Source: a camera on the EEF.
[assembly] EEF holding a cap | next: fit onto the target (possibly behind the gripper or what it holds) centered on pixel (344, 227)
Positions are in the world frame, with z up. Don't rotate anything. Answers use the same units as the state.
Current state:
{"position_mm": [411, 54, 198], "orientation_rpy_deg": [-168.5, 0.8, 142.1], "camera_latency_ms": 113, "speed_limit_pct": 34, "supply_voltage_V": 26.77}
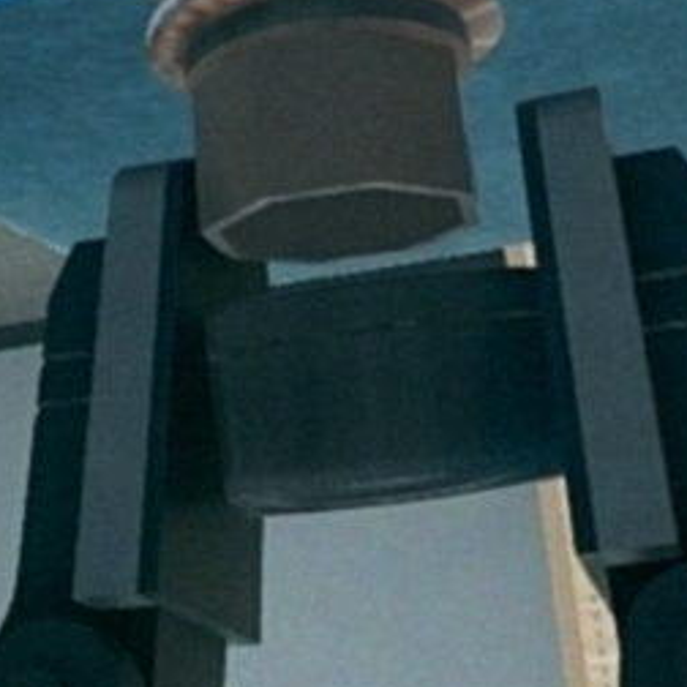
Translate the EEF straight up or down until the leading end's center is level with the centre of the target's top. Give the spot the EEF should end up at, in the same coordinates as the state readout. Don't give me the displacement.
[411, 54, 192]
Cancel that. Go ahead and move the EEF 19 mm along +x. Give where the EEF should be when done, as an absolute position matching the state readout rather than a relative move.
[430, 54, 198]
